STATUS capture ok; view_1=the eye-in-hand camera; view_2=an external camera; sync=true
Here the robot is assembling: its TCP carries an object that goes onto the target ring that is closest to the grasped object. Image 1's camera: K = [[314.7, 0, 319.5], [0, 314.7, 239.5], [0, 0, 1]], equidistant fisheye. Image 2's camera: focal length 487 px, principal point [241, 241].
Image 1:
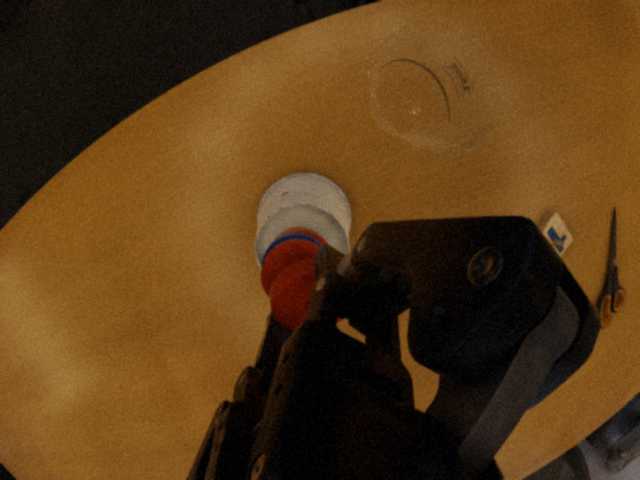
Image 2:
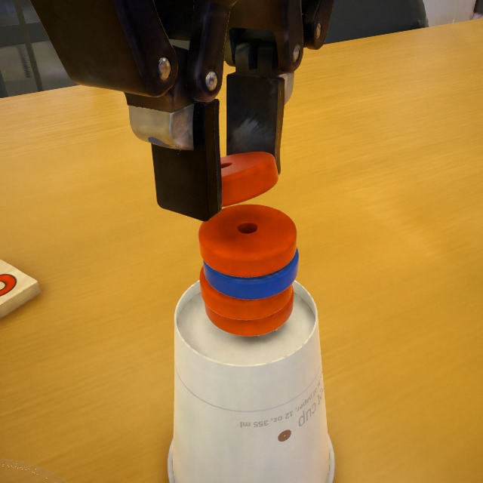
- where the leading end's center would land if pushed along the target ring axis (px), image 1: [309, 279]
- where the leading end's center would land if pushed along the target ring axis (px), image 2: [230, 228]
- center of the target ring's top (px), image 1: [297, 278]
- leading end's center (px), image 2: [228, 192]
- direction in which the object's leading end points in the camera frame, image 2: [0.23, 0.91, 0.35]
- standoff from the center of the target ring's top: 15 mm
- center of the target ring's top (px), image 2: [247, 227]
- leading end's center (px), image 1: [309, 291]
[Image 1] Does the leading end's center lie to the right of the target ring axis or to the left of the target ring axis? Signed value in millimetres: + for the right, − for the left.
6
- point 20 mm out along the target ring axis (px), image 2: [245, 180]
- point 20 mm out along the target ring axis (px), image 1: [295, 295]
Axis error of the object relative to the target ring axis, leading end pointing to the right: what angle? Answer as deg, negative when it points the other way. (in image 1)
-12
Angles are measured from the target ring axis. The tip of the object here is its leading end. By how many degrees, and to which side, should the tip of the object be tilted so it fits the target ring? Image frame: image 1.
12° to the right
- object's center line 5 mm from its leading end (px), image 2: [225, 179]
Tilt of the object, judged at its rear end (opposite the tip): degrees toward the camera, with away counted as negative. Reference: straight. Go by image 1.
-14°
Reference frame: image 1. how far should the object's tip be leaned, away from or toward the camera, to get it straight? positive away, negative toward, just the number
+14°
